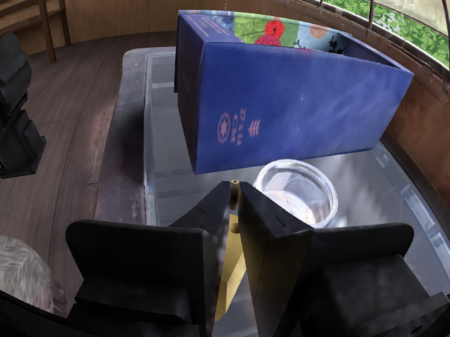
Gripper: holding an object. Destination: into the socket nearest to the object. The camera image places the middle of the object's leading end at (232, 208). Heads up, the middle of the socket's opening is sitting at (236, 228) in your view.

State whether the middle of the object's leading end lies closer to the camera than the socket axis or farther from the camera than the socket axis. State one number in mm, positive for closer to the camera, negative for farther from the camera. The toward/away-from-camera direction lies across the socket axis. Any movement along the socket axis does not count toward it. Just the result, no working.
5.8
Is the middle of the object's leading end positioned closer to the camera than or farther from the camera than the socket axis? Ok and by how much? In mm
closer, 5.8 mm
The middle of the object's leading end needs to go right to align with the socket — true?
yes
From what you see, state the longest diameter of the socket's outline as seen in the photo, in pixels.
16 px
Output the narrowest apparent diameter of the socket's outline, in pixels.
10 px
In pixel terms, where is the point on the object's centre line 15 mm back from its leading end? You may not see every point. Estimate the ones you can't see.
(234, 182)
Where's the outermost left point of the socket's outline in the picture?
(228, 227)
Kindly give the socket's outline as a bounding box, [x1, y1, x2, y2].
[228, 223, 244, 233]
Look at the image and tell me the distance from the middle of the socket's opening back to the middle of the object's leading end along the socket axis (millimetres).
18.2 mm
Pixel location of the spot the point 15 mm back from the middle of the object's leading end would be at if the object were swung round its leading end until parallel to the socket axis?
(234, 182)
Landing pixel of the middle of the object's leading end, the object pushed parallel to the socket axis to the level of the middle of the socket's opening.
(231, 234)
